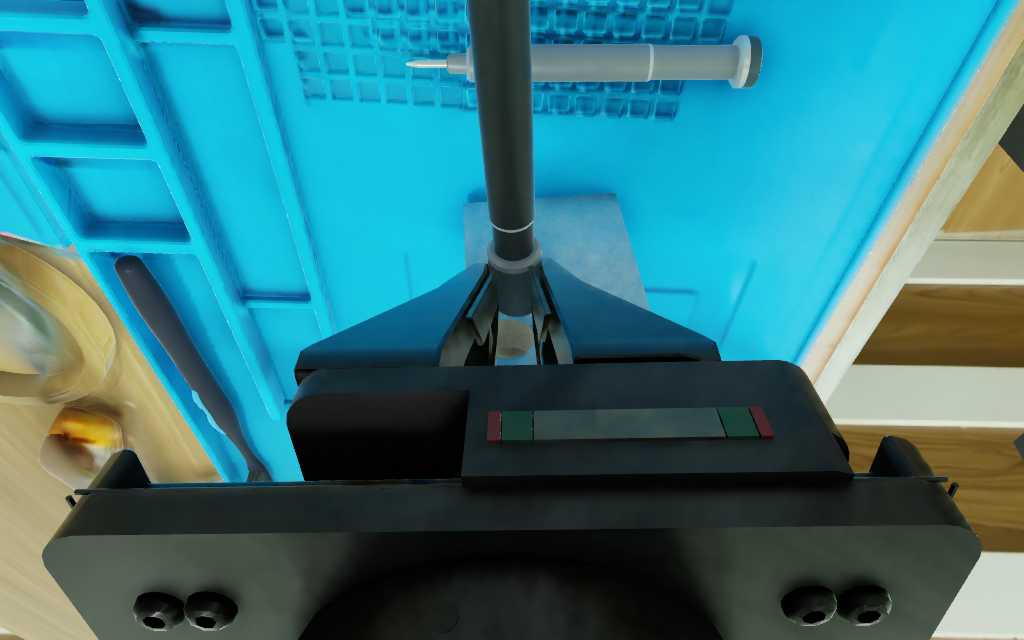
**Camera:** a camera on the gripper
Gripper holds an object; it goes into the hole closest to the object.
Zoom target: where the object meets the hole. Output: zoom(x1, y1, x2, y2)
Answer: zoom(380, 130, 710, 460)
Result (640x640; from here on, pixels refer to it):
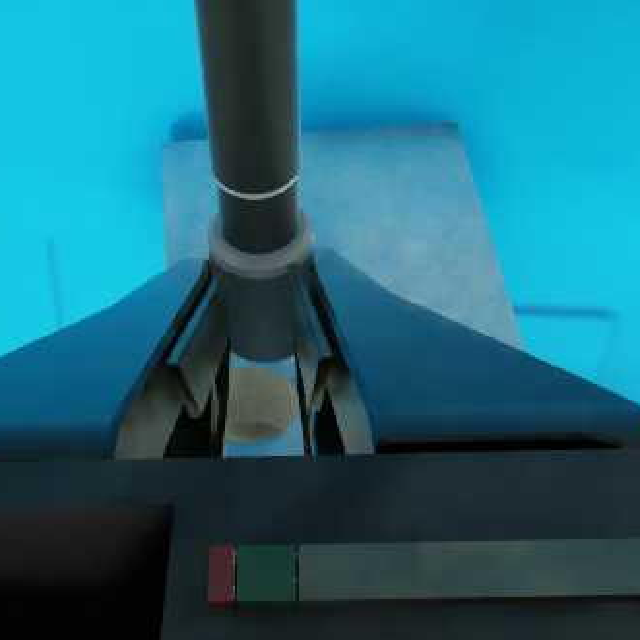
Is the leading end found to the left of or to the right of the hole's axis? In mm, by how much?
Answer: 3 mm right
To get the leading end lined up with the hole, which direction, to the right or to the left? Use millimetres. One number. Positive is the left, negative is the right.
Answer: 3
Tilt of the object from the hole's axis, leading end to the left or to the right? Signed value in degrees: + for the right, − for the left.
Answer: 1.1
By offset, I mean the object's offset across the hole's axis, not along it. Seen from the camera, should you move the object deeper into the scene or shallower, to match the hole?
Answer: Deeper
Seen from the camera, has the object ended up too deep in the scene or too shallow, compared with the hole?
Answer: Too shallow
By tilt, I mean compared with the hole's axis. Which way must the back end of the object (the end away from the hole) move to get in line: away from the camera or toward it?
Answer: Away from the camera
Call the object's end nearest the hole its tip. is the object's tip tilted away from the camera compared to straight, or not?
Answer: yes
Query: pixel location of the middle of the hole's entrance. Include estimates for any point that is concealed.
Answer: (249, 404)
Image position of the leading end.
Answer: (266, 327)
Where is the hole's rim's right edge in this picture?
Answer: (299, 402)
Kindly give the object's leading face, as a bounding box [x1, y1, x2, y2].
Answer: [218, 290, 314, 366]
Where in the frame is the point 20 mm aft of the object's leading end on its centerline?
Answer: (259, 224)
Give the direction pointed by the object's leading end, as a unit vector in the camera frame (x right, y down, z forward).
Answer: [0.05, 0.60, 0.80]
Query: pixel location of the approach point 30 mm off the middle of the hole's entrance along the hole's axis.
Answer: (241, 253)
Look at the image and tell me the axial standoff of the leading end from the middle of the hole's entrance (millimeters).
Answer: 18
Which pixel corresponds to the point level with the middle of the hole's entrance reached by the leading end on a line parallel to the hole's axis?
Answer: (269, 414)
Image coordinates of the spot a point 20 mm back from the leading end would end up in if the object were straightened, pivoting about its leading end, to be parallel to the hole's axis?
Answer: (262, 214)
